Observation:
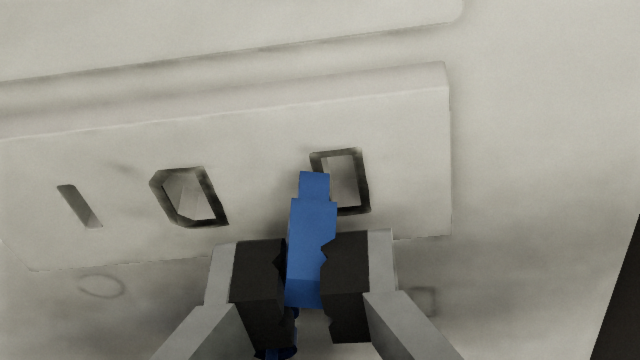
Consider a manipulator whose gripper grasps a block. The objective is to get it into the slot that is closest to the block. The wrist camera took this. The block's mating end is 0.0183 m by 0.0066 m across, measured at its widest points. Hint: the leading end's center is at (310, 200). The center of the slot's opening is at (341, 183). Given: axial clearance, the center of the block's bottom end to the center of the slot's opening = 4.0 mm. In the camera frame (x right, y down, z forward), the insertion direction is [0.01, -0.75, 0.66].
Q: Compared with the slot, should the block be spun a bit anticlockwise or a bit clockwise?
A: anticlockwise
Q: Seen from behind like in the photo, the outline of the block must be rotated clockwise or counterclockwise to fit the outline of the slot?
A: counterclockwise
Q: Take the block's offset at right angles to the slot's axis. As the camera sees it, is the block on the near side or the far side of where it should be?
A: the far side
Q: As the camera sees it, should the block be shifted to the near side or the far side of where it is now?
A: the near side
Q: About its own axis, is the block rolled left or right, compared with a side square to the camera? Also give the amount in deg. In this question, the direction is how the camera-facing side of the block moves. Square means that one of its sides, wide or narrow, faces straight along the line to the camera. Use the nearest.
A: 5° right
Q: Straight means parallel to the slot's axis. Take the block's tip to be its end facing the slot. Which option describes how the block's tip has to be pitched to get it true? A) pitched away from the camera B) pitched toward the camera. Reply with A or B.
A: B
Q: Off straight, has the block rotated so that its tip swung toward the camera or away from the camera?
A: Away from the camera
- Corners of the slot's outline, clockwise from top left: (319, 157), (352, 154), (362, 207), (332, 210)
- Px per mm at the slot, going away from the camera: 2.8
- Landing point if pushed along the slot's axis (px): (310, 187)
